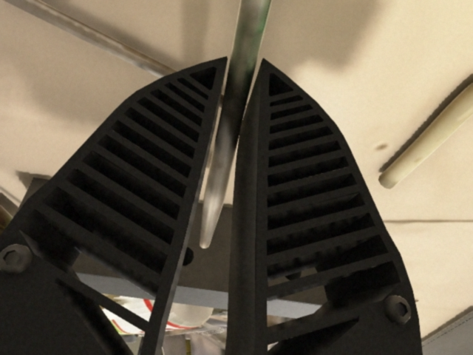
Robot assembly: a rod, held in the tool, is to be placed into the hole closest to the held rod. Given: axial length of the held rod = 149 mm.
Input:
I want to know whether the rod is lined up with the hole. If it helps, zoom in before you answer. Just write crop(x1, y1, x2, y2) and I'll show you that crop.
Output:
crop(130, 180, 250, 300)
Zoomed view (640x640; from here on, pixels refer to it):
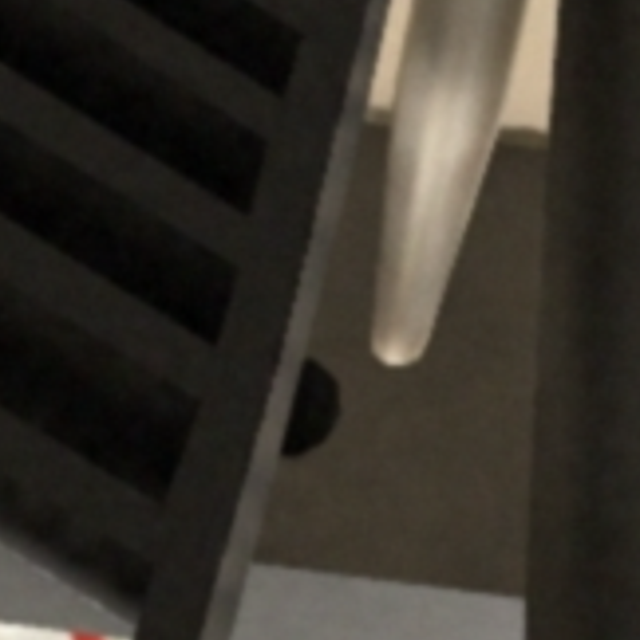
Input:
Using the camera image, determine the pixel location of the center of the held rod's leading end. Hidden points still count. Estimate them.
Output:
[398, 339]
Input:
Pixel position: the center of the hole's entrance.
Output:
[288, 405]
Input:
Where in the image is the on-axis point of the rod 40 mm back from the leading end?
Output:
[458, 61]
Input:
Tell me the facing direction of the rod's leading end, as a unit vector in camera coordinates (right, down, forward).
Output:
[-0.16, 0.54, 0.83]
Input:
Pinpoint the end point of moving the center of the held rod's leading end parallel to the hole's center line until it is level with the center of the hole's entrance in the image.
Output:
[369, 467]
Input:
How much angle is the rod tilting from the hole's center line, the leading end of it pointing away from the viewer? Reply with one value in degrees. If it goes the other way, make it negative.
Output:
-0.2
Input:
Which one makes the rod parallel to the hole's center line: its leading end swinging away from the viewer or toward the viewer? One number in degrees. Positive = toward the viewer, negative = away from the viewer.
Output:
-0.2
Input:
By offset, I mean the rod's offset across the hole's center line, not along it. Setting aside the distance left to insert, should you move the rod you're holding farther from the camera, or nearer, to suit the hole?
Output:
Farther
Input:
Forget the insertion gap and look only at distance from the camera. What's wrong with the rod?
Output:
Too close to the camera.
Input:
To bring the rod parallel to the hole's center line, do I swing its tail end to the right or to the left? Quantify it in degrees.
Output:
Right, 0.2 degrees
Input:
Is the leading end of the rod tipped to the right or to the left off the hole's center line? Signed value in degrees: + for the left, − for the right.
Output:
-0.2
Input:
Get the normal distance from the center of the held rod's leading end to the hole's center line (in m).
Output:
0.009 m
